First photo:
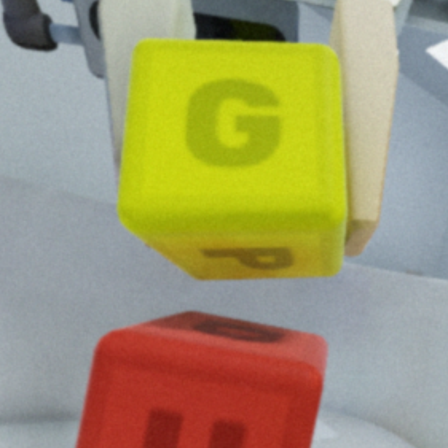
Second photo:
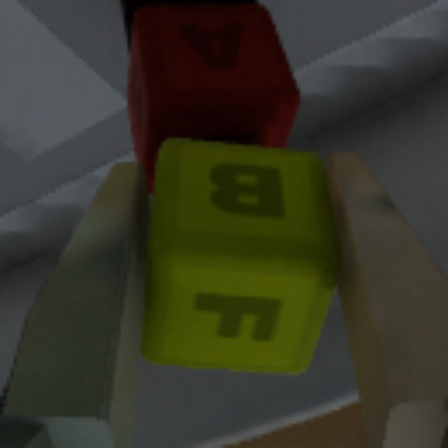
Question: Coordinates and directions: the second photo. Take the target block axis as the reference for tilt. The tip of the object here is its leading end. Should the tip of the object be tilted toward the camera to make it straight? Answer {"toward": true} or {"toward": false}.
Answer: {"toward": true}
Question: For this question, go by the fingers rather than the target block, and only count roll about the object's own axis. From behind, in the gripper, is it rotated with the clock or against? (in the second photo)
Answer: with
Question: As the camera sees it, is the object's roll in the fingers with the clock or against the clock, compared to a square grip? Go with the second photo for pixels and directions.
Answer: with the clock
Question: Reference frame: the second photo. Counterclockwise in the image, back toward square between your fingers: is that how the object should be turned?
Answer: Yes
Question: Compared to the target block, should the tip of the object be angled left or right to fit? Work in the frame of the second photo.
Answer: Left.
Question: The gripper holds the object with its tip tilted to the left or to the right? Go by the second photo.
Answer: The tip is tilted to the right.
